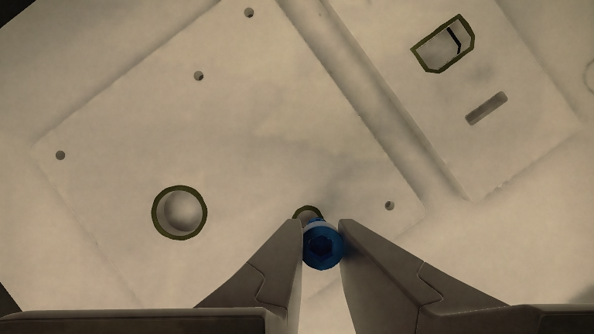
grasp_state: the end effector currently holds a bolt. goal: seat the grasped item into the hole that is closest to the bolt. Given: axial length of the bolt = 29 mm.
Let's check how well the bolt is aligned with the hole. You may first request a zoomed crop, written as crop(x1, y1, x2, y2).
crop(270, 190, 370, 290)
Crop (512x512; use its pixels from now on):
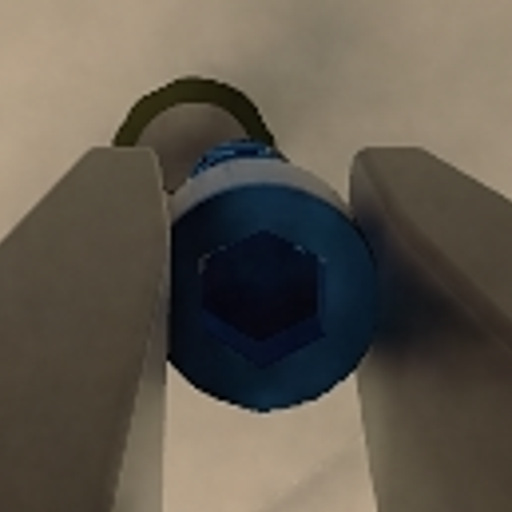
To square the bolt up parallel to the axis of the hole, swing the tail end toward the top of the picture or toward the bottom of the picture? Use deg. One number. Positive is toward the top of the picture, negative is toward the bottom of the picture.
-1
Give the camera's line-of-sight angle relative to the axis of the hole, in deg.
11°
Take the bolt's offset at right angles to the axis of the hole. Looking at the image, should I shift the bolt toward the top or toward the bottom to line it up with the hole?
Shift it toward the top of the image.
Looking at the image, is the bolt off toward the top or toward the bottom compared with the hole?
It's off toward the bottom of the image.
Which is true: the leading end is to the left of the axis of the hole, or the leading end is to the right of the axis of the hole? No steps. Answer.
Right
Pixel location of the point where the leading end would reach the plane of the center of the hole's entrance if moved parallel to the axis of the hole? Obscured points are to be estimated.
[240, 175]
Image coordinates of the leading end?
[243, 196]
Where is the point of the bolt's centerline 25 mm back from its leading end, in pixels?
[261, 285]
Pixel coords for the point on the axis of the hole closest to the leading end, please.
[194, 183]
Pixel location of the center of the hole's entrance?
[193, 162]
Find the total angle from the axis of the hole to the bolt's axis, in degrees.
1°
